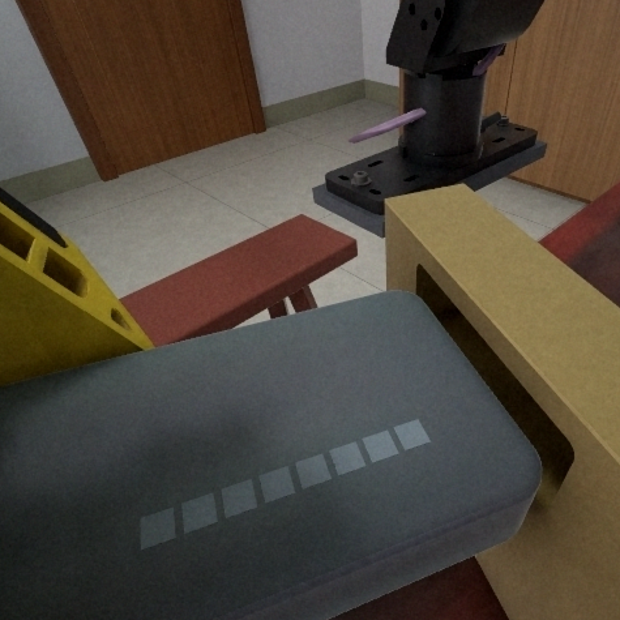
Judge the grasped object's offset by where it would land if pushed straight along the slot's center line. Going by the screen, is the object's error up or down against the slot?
The error is down on the screen.
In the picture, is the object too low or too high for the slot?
It's too low in the picture.
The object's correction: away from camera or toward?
Toward the camera.
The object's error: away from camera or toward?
Away from the camera.
